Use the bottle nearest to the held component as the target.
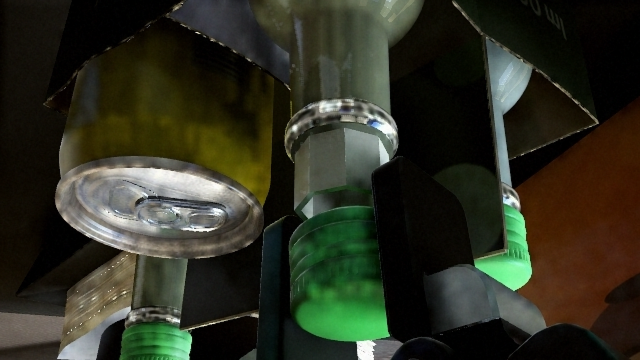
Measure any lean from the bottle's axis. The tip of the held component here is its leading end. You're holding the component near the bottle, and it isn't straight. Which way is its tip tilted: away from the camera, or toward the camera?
away
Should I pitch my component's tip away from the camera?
No.
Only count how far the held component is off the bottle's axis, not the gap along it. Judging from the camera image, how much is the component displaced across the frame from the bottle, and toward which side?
1.6 mm toward the right
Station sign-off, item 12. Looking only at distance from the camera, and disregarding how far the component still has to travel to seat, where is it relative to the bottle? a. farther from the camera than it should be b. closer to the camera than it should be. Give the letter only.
b
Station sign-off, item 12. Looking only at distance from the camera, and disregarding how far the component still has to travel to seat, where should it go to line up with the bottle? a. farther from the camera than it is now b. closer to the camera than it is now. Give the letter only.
a
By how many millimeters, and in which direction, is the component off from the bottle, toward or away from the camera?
1.5 mm toward the camera
